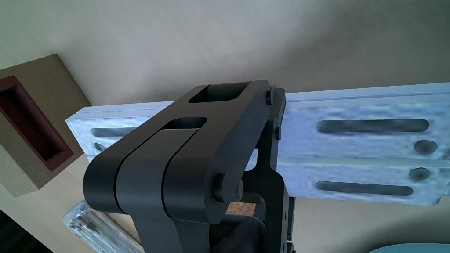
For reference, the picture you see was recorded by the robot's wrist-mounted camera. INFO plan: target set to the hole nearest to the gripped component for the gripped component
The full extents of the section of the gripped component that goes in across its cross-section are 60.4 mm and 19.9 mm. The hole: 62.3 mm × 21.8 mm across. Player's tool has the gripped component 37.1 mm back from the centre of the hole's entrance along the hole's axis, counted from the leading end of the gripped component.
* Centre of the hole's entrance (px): [32, 124]
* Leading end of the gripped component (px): [93, 146]
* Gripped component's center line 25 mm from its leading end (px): [119, 147]
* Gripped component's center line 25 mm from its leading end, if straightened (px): [116, 138]
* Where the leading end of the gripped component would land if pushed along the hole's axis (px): [61, 158]
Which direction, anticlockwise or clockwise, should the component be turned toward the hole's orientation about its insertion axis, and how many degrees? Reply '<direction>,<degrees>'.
clockwise,4
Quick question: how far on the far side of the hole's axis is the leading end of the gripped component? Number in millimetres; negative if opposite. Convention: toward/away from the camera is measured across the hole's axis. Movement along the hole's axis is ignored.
7.0
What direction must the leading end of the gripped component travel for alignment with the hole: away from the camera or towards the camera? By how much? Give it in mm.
7.0 mm towards
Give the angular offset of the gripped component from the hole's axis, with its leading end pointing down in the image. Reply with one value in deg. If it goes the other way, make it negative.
-15
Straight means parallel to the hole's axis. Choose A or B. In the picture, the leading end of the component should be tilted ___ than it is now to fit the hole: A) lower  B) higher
A
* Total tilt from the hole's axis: 15°
